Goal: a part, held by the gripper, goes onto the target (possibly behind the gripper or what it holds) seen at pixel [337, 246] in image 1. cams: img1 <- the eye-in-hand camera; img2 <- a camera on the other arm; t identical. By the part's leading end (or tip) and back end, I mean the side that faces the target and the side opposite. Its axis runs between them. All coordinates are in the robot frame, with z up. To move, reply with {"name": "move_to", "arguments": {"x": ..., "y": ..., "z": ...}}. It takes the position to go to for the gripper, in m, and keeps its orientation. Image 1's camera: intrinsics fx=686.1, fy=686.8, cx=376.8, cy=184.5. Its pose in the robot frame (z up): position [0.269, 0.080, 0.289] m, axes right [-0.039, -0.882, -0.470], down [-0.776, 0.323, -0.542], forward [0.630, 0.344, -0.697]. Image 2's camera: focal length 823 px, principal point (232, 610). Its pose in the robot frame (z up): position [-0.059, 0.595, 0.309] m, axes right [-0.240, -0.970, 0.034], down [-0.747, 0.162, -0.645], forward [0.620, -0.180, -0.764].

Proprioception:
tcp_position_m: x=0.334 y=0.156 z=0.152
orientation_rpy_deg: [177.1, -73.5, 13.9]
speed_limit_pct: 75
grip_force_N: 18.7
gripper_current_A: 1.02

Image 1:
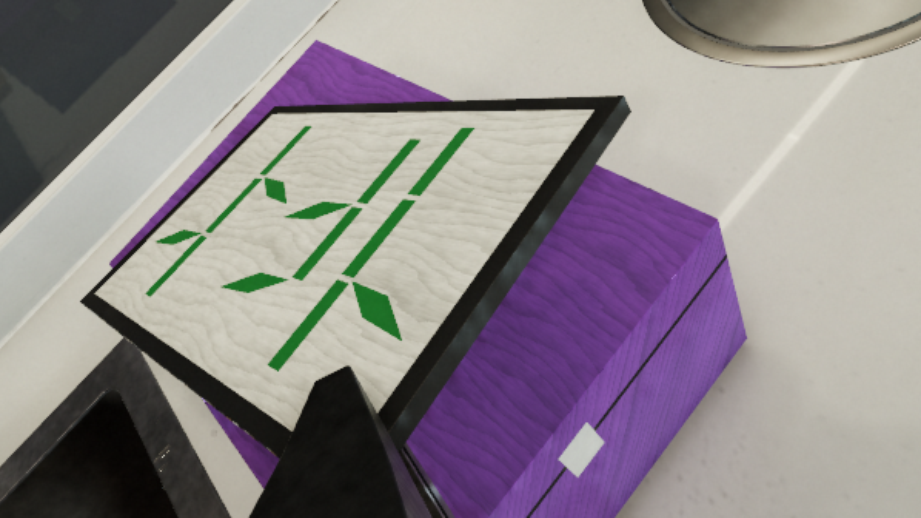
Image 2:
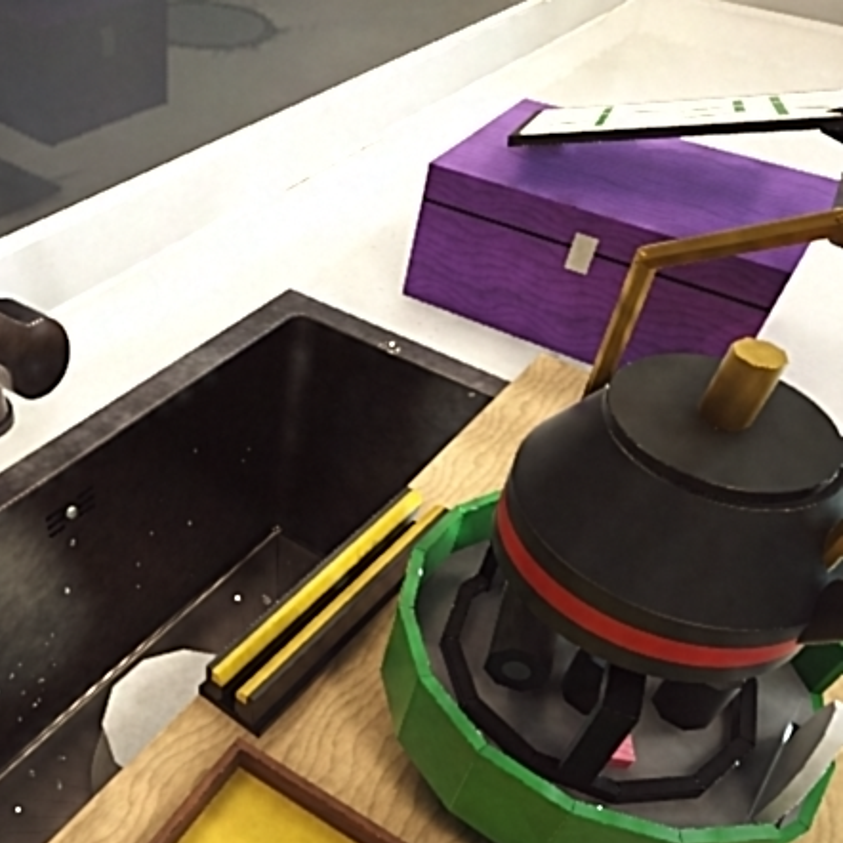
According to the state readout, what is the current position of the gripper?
x=0.334 y=0.156 z=0.152

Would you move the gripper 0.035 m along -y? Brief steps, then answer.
Now at x=0.334 y=0.156 z=0.152
Move by x=0.000 y=-0.035 z=0.000
x: 0.334 + 0.000 = 0.334
y: 0.156 - 0.035 = 0.121
z: 0.152 + 0.000 = 0.152
So: {"name": "move_to", "arguments": {"x": 0.334, "y": 0.121, "z": 0.152}}

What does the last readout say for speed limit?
75%
